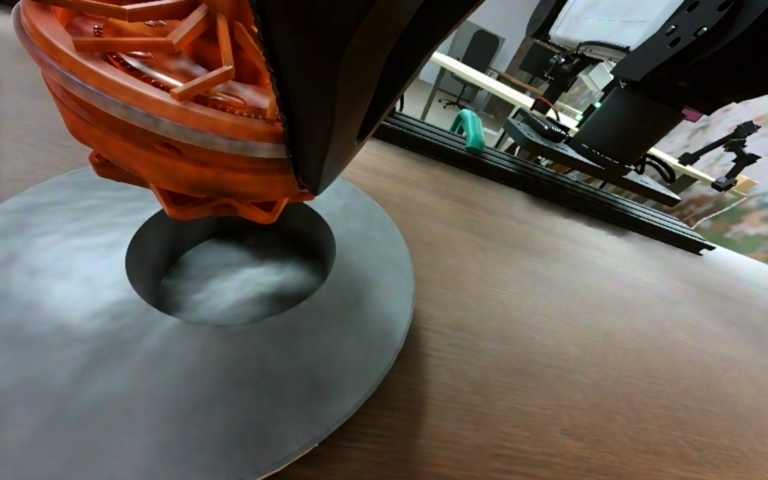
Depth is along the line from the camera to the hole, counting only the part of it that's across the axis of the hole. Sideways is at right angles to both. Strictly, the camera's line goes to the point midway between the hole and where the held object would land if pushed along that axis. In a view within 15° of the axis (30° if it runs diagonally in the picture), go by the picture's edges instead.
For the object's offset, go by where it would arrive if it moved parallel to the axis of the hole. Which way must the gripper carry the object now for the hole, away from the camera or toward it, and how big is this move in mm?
Toward the camera, 13.0 mm.
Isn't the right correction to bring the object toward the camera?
Yes
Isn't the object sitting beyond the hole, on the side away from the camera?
Yes
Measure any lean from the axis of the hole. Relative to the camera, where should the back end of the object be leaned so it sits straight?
Away from the camera
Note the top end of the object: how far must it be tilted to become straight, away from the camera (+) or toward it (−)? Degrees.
6°
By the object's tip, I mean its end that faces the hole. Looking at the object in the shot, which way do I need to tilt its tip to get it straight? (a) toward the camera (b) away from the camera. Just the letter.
a
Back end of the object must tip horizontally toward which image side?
Left
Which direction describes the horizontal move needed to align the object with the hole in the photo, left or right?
Right
